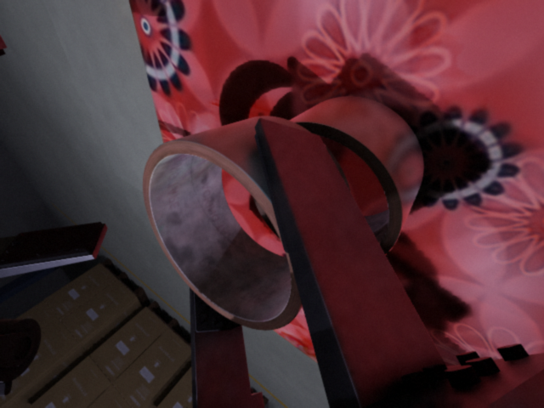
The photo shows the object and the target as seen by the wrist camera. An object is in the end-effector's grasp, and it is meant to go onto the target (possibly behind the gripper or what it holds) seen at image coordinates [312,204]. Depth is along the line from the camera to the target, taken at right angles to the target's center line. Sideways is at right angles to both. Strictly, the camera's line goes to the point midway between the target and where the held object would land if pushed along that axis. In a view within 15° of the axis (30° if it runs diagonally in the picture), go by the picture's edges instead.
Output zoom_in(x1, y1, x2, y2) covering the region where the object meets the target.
zoom_in(180, 40, 490, 350)
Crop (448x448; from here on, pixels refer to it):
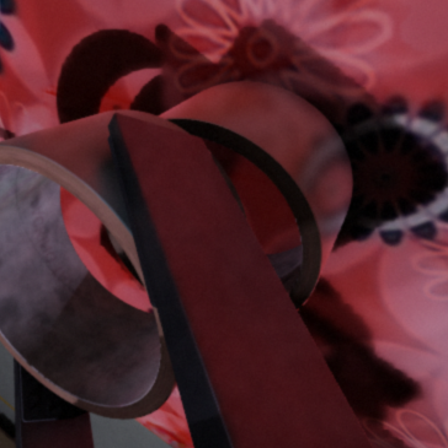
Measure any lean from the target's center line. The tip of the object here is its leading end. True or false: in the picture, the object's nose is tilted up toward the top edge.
False
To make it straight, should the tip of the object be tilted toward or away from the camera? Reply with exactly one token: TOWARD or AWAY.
TOWARD
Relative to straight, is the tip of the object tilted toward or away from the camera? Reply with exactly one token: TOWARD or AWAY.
AWAY
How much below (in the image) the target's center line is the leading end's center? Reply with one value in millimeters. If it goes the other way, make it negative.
-16.4
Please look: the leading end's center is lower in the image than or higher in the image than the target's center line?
higher
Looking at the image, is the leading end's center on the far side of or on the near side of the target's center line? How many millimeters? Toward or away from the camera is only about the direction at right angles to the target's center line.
8.9 mm to the far side
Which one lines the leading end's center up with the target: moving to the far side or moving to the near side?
near side
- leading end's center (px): (136, 229)
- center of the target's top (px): (191, 237)
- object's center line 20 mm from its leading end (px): (102, 253)
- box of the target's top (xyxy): [99, 117, 322, 328]
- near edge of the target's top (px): (280, 161)
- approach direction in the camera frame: [0.57, -0.51, 0.64]
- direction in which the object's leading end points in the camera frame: [0.56, -0.42, 0.72]
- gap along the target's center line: 9.1 mm
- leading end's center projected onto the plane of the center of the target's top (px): (149, 217)
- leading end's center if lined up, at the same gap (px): (179, 250)
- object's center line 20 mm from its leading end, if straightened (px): (102, 258)
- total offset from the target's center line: 18.6 mm
